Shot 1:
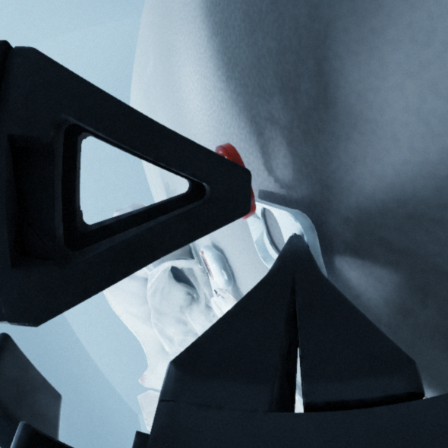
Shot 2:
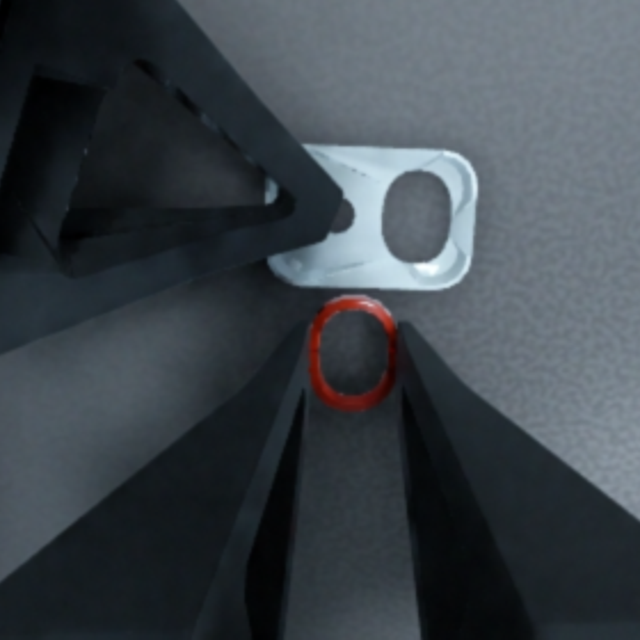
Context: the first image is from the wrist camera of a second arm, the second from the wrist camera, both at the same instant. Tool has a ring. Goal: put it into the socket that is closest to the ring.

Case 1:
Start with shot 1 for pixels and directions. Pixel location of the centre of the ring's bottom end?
(239, 179)
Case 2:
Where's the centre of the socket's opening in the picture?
(277, 244)
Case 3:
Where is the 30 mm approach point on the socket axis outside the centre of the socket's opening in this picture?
(211, 274)
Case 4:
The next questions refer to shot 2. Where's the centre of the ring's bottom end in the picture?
(353, 350)
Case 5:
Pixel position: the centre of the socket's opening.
(370, 219)
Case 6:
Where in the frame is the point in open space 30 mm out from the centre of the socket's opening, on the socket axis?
(379, 242)
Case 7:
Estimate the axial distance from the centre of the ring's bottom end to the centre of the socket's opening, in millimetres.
8.9
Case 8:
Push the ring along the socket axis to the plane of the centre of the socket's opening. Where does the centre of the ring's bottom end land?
(352, 336)
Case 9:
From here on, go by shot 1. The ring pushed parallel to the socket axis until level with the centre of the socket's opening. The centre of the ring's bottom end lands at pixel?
(260, 172)
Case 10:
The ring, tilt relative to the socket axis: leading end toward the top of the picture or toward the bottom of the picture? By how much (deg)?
1 deg up
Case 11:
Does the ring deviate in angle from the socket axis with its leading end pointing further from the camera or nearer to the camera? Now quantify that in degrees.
0 deg
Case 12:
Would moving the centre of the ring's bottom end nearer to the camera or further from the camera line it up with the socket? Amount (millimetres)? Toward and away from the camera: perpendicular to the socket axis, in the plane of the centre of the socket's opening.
13.4 mm further
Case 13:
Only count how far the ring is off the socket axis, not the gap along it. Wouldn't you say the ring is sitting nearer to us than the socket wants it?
Yes
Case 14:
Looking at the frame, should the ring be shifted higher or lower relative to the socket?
Lower
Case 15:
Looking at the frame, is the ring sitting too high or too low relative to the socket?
Too high
